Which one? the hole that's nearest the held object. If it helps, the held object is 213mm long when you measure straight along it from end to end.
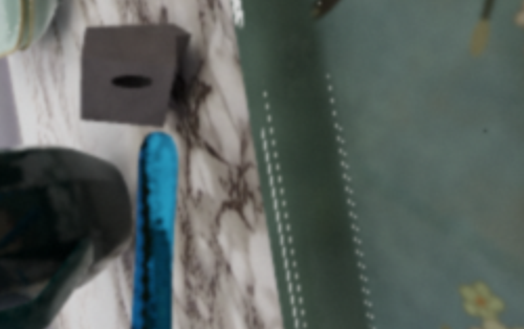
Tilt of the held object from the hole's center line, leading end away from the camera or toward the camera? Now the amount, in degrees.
away, 9°
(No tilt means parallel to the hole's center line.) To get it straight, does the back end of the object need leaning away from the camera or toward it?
Away from the camera
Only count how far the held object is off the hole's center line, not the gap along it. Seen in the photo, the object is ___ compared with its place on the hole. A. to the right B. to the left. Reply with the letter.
A
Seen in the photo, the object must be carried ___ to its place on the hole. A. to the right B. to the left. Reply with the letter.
B
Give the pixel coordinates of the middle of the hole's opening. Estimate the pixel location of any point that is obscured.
(132, 81)
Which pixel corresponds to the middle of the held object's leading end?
(159, 132)
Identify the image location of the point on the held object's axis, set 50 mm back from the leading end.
(158, 268)
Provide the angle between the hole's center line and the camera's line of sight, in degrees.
44°
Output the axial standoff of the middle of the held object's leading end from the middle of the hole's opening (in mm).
24.1 mm
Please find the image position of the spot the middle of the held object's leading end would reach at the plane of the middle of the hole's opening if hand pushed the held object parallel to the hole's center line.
(159, 80)
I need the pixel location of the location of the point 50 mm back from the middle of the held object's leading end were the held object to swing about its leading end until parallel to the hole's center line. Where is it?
(157, 283)
